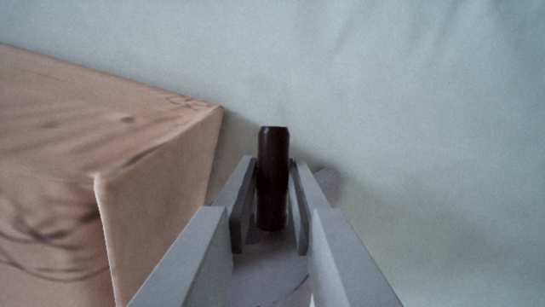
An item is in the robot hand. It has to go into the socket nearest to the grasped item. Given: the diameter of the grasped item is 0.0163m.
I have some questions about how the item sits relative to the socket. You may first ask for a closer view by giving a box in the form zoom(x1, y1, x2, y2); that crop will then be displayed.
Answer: zoom(170, 60, 390, 280)
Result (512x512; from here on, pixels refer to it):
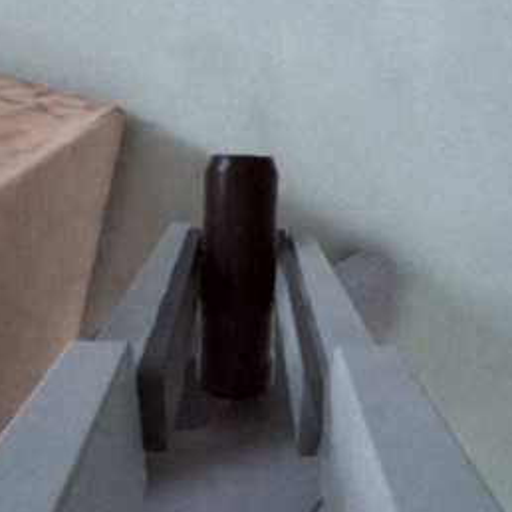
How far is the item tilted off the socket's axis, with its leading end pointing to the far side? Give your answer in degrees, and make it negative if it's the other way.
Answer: -12
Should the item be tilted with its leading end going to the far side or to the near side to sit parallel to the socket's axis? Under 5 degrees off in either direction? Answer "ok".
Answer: Far side
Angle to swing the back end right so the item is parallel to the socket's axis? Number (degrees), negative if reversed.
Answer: -2
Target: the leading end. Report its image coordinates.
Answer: [235, 376]
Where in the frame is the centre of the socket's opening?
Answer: [188, 390]
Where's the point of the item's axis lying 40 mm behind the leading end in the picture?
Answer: [240, 190]
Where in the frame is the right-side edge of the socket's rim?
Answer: [234, 387]
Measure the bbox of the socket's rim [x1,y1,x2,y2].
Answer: [141, 357, 233, 430]
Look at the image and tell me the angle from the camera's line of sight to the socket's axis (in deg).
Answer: 44 degrees
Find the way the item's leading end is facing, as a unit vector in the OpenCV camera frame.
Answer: [-0.03, 0.98, 0.18]
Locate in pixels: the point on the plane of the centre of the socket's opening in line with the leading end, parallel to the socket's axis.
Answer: [235, 390]
